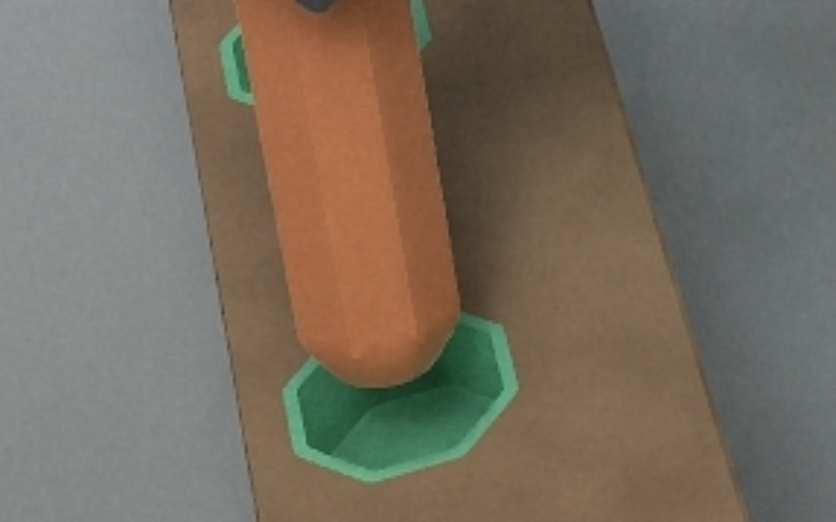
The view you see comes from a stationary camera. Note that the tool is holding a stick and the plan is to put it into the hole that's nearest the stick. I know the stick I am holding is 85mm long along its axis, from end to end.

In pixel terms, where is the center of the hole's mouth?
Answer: [399, 389]
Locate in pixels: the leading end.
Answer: [385, 361]
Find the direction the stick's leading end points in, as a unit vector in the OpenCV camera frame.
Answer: [0.11, 0.86, 0.50]
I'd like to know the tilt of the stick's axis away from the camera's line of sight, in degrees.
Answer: 59°
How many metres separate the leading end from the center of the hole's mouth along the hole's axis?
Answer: 0.0016 m
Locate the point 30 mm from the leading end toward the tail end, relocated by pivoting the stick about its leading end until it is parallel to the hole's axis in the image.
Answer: [312, 155]
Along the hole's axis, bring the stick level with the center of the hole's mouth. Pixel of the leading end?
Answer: [389, 372]
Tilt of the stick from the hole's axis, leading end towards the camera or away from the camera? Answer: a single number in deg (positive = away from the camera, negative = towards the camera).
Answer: -12
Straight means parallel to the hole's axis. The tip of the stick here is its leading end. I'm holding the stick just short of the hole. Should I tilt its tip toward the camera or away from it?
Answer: Away from the camera.
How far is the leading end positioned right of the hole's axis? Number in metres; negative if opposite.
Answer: -0.0004
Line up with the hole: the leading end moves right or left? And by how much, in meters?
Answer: right, 0.0004 m
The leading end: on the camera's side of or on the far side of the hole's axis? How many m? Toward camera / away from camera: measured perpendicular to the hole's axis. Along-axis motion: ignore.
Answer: far side, 0.0031 m
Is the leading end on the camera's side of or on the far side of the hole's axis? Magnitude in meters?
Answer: far side, 0.0031 m
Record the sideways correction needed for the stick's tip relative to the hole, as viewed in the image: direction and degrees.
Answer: Right, 8°
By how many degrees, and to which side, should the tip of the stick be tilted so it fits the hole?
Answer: 8° to the right
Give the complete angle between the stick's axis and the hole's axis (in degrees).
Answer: 14°
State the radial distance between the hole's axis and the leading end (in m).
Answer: 0.0031 m
